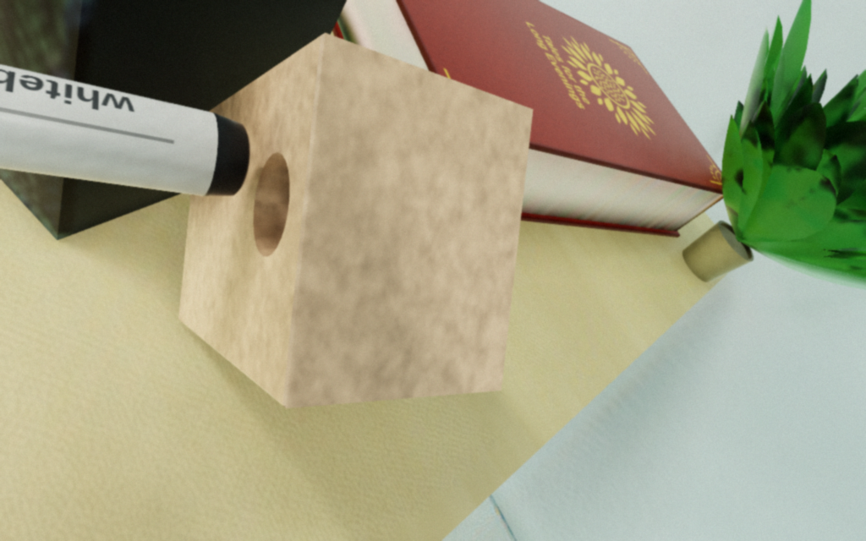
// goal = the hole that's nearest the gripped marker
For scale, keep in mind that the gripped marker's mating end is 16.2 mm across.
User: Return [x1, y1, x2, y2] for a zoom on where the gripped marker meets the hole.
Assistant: [0, 0, 400, 400]
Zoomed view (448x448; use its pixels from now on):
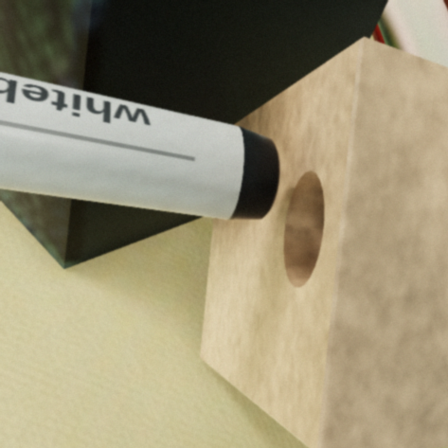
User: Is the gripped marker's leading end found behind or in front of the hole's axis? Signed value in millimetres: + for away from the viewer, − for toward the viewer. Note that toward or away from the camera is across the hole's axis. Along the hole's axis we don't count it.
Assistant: 7
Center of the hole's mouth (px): (302, 229)
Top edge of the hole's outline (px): (310, 170)
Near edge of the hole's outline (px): (322, 234)
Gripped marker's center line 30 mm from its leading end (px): (66, 143)
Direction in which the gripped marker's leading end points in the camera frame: [0.80, 0.06, 0.60]
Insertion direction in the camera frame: [0.80, 0.07, 0.59]
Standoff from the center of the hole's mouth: 5 mm
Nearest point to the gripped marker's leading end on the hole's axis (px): (274, 225)
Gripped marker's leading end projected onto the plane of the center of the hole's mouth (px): (296, 185)
